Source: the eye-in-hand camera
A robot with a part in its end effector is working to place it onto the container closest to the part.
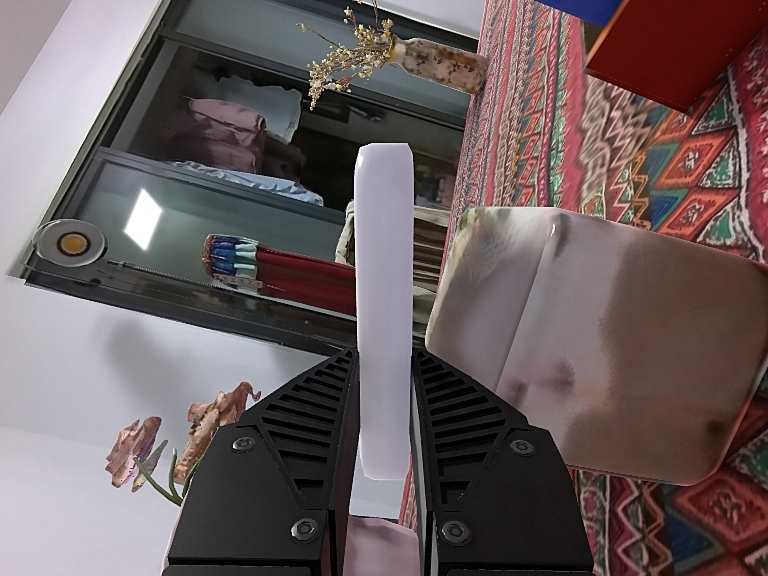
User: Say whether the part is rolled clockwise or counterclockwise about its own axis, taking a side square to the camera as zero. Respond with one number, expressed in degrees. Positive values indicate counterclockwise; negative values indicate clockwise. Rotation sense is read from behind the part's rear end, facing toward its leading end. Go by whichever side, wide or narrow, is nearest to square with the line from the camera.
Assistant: -10
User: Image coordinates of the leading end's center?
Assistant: (403, 259)
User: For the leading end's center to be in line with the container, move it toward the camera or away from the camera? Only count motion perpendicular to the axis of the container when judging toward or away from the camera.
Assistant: away
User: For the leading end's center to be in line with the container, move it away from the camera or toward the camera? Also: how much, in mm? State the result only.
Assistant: away, 17 mm
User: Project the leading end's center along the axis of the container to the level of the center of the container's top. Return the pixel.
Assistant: (483, 280)
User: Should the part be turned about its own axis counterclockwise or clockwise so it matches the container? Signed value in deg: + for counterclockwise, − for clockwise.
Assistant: 4
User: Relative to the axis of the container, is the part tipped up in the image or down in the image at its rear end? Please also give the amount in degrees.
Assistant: down, 15°
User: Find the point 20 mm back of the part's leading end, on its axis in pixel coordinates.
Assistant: (363, 259)
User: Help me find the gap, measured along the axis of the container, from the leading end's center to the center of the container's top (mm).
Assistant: 42 mm
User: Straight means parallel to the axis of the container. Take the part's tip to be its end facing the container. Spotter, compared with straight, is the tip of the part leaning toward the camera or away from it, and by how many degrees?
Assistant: Toward the camera, 5°
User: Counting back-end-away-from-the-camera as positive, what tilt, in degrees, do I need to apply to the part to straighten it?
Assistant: -5 degrees
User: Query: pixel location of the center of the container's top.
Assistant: (467, 298)
